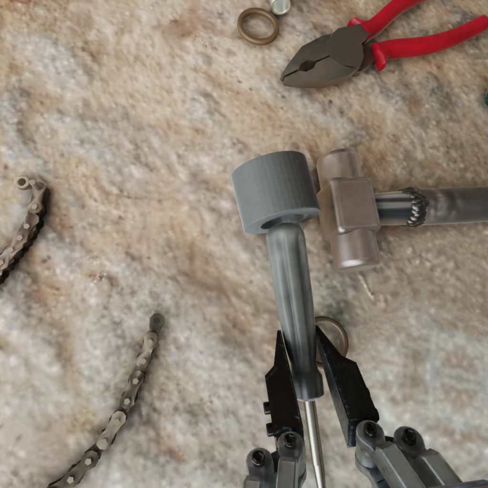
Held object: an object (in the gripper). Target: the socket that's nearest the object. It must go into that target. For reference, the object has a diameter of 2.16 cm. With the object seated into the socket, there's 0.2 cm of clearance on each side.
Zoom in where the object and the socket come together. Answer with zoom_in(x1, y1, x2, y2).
zoom_in(200, 190, 390, 380)
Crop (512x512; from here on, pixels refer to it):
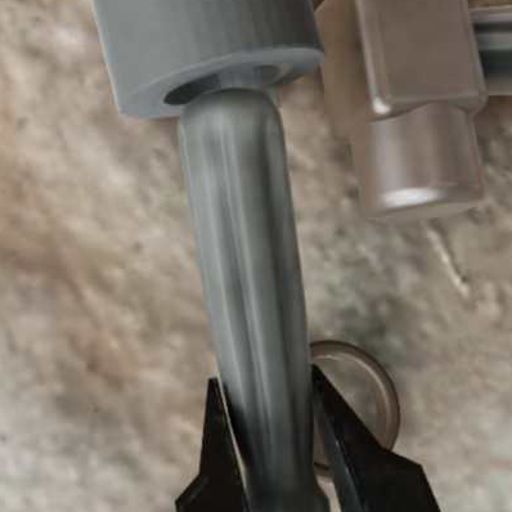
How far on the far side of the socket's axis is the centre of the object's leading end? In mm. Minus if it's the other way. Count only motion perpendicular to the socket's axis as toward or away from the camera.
-5
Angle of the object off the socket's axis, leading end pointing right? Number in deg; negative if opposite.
6
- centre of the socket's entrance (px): (221, 85)
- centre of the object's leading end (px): (224, 93)
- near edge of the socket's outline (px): (218, 72)
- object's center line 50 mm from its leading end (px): (260, 338)
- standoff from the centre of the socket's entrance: 3 mm
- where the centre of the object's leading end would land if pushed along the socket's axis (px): (221, 80)
